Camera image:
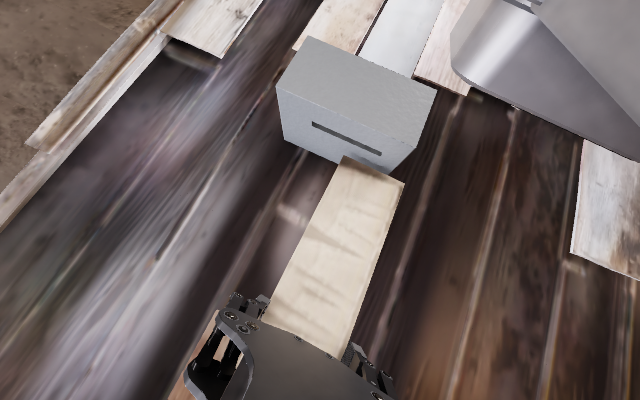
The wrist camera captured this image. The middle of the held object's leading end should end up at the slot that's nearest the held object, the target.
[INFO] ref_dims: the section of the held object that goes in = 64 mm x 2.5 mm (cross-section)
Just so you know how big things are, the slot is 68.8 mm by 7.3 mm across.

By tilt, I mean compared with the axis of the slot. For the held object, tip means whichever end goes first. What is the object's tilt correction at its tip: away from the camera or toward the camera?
The tip needs 6° toward the camera.
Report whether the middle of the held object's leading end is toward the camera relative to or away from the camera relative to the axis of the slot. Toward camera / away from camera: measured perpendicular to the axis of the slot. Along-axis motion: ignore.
away
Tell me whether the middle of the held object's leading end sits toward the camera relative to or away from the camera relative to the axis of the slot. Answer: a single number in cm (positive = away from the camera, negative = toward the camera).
+1.92
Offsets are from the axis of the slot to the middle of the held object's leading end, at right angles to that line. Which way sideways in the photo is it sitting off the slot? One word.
right
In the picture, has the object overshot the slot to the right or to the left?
It has overshot to the right.
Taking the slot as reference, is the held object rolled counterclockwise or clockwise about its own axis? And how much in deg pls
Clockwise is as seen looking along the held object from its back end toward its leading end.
0 degrees
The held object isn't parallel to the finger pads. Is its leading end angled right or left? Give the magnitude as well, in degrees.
left, 1 degree
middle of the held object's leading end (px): (373, 169)
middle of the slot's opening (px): (346, 138)
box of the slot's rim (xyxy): [311, 121, 383, 156]
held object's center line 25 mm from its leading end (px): (364, 190)
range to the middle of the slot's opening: 20.7 cm
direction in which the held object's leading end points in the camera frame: [0.42, -0.83, 0.36]
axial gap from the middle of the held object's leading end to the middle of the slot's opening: 0.71 cm
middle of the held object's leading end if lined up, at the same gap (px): (343, 145)
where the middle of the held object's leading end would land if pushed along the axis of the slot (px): (376, 163)
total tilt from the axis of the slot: 6 degrees
